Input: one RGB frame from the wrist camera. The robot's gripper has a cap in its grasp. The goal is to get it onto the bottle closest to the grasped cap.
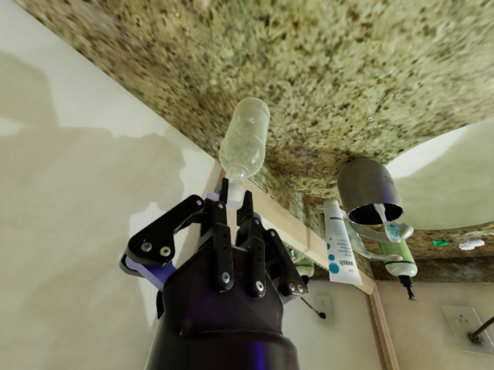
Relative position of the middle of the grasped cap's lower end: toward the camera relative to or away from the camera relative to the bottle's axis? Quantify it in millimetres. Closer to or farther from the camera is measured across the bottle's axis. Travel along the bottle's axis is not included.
3 mm away
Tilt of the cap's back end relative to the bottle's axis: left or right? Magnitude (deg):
1° right
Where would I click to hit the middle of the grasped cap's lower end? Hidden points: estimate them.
(232, 190)
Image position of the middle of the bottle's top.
(235, 183)
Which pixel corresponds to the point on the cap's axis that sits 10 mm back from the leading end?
(231, 197)
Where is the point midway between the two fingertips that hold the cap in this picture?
(233, 189)
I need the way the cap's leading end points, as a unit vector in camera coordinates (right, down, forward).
[0.13, -0.77, 0.62]
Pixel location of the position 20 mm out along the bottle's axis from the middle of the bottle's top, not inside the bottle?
(231, 197)
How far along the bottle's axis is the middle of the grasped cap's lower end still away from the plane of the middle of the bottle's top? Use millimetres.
8 mm
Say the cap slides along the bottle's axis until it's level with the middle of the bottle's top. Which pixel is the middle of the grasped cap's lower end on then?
(234, 185)
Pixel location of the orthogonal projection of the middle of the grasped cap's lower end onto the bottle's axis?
(233, 188)
